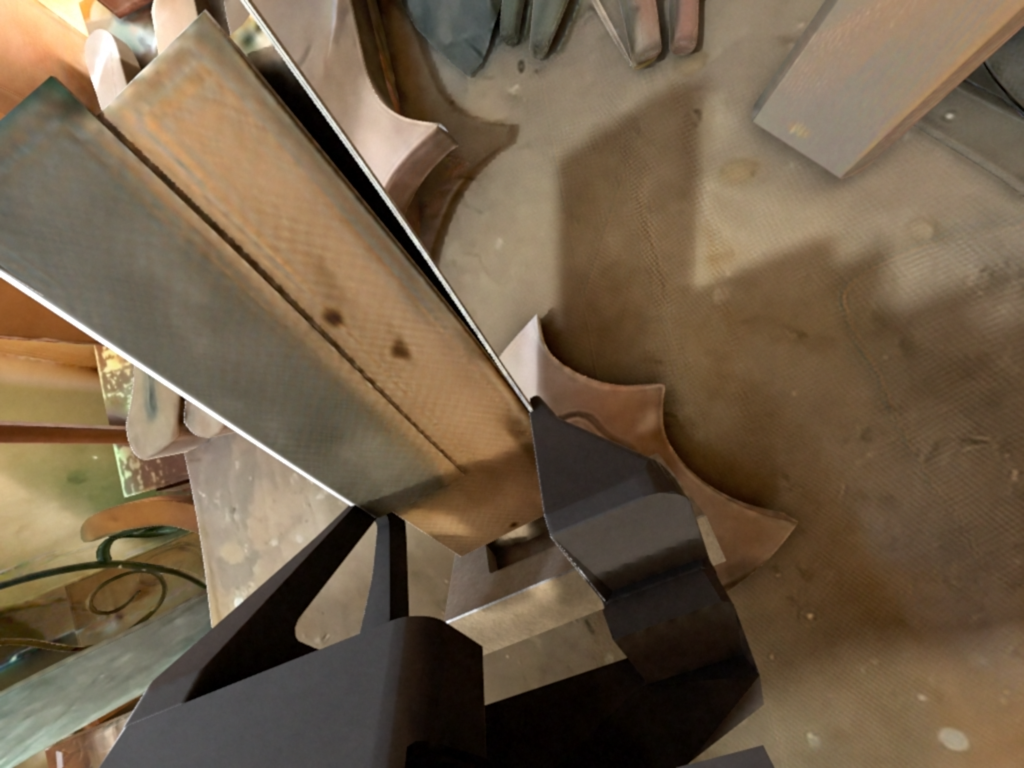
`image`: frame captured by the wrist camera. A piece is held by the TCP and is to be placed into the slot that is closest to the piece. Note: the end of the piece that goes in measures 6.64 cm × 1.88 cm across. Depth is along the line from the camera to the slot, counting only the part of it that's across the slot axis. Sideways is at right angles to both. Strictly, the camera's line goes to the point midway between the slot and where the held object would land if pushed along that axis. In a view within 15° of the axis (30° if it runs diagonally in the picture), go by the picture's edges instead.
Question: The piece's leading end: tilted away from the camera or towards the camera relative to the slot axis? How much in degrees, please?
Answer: away, 14 degrees

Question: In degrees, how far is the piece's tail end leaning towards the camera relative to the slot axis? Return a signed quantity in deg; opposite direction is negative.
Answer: 14

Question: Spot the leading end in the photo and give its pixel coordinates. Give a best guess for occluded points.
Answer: (516, 510)

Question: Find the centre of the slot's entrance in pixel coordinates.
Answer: (547, 530)

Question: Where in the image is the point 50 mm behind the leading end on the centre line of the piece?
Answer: (448, 445)

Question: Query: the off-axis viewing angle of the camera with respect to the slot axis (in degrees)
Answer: 49 degrees

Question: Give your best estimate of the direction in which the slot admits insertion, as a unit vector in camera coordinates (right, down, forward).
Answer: [0.49, 0.81, 0.32]

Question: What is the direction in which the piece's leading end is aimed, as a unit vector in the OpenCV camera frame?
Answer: [0.49, 0.67, 0.55]

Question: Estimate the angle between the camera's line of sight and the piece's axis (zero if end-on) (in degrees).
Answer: 41 degrees

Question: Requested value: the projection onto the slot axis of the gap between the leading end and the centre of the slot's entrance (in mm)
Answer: 19 mm

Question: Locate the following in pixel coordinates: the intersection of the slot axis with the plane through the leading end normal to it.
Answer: (526, 501)

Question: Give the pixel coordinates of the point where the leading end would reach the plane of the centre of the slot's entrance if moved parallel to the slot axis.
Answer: (536, 539)
